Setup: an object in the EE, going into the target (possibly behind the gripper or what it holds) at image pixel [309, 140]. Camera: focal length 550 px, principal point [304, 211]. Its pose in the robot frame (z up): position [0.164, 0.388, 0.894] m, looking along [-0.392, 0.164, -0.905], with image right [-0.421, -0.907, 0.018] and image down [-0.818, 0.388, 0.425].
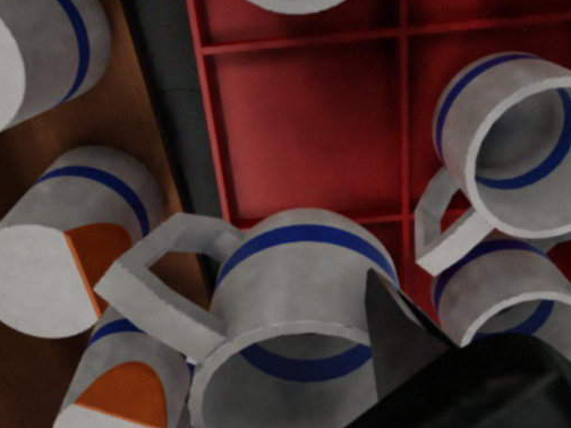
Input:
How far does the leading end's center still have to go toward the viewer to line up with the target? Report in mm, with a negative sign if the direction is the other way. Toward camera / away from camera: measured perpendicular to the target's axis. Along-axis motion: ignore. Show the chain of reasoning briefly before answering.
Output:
Leading end at [307, 272], target at [309, 140]
Gap along the axis ≈ 61.1 mm
Pushed straight in, it lands at [304, 197]
Its miss has a component of 56.7 px away from the viewer
Scale that way ≈ 2.24 px/mm
Offset = 56.7 / 2.24 = 25.3 mm
So: 25.3

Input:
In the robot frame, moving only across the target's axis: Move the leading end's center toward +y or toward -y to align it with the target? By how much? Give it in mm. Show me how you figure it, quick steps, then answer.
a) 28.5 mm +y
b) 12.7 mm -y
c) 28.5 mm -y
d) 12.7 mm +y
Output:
Move to the right ≈ 3.6 mm, along [-0.37, -0.93, 0.00]
Move away from the viewer ≈ -25.3 mm, along [-0.93, 0.37, 0.00]
y: 3.6 × -0.93 + -25.3 × 0.37 = -12.7 mm
So: b

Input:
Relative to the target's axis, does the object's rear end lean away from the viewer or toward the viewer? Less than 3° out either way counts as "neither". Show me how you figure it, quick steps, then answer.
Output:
If it were straight, the object would be seen about 31° from end-on
It's seen about 35° from end-on
Its rear end leans 35 - 31 = 4° away from the viewer, so its leading end points toward the viewer
So: away

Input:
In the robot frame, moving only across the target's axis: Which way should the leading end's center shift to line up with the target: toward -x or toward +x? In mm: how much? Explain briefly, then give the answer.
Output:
Move to the right ≈ 3.6 mm, along [-0.37, -0.93, 0.00]
Move away from the viewer ≈ -25.3 mm, along [-0.93, 0.37, 0.00]
x: 3.6 × -0.37 + -25.3 × -0.93 = 22.2 mm
So: 22.2 mm +x

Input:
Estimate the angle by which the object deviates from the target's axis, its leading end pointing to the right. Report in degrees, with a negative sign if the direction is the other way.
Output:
1

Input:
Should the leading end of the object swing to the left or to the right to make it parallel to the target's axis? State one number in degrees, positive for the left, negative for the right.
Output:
1

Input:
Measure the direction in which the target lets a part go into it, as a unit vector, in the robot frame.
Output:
[0.00, 0.00, -1.00]

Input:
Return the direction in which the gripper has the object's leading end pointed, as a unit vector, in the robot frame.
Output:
[0.05, -0.05, -1.00]

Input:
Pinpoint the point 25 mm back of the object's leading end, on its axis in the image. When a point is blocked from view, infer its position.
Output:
[307, 322]

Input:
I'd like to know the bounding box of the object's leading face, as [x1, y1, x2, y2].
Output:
[232, 206, 382, 330]

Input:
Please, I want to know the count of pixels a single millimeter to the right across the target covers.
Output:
2.4

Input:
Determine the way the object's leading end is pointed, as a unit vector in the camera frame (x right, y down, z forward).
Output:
[0.00, -0.48, 0.88]

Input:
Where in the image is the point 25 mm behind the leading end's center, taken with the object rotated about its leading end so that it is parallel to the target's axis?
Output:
[309, 317]

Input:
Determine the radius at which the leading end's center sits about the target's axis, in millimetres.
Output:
25.6
